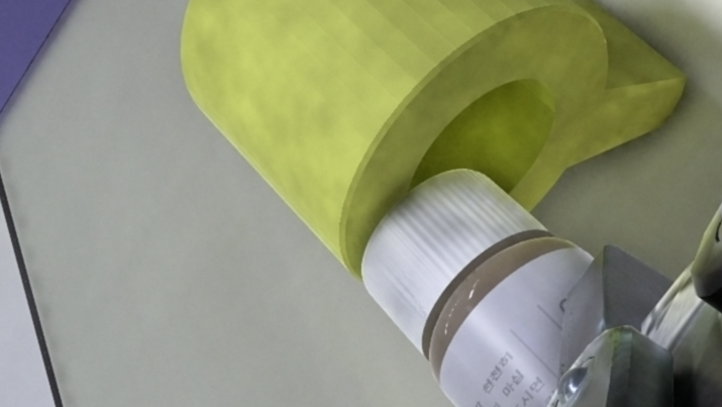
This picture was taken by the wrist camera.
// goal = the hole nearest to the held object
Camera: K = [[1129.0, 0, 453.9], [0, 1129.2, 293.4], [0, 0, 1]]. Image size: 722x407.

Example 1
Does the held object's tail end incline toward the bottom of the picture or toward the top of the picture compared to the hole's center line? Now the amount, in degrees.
0°

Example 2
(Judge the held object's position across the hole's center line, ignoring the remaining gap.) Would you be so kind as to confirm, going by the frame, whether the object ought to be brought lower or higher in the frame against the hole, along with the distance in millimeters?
Higher, 11.6 mm

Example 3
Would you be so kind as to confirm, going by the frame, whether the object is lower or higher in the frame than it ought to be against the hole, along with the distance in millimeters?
Lower, 11.6 mm

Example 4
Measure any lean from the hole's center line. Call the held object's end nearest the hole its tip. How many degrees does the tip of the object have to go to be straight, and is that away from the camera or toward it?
4°, toward the camera

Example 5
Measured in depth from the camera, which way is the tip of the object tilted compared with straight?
Away from the camera
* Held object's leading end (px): [426, 233]
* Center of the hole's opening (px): [482, 159]
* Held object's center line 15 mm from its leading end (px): [501, 308]
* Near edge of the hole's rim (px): [450, 121]
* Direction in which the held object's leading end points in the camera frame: [-0.61, -0.63, 0.48]
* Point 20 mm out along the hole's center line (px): [590, 261]
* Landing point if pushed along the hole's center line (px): [418, 225]
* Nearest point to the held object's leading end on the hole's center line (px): [491, 167]
